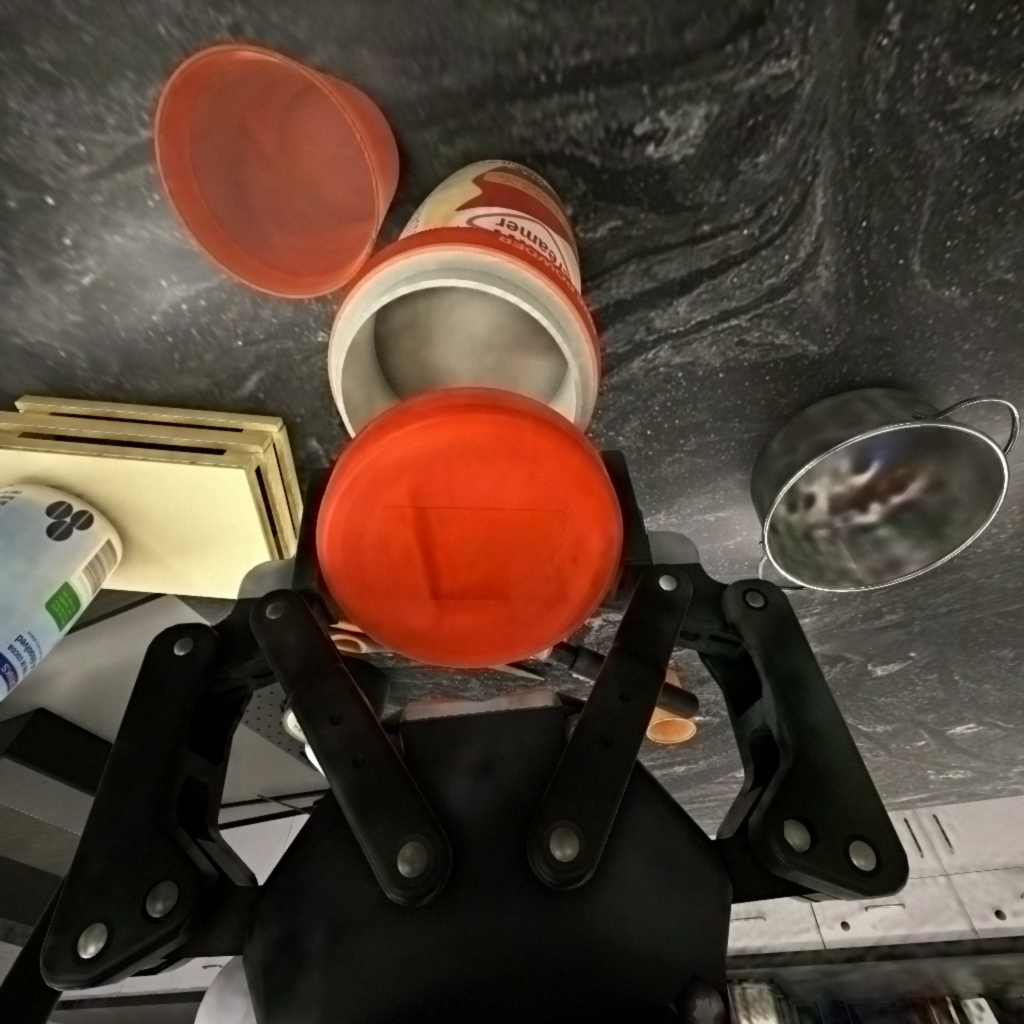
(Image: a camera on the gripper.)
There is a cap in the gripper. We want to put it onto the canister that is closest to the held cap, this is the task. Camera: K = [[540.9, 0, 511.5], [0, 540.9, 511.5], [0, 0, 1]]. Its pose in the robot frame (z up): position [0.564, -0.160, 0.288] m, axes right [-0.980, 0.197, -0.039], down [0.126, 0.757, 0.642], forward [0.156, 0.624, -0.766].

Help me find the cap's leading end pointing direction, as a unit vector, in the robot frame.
[0.15, 0.16, -0.98]
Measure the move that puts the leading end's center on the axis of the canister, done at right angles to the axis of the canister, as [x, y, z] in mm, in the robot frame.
[0.1, -23.6, 0.0]
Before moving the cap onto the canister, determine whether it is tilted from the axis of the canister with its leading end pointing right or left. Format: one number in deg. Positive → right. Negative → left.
-4.4
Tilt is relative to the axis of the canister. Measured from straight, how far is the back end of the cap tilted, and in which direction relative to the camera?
11.8°, toward the camera
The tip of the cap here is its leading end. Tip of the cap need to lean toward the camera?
Yes
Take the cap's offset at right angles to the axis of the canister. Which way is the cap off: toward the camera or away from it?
Away from the camera, 22 mm.
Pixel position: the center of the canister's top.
[458, 406]
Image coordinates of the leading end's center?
[473, 528]
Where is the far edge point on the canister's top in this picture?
[444, 500]
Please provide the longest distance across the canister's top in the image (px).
251 px
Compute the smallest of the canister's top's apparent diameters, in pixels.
216 px
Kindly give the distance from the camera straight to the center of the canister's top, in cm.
14.5 cm
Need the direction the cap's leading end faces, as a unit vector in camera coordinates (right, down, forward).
[-0.08, -0.49, 0.87]
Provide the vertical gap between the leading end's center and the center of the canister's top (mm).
22 mm
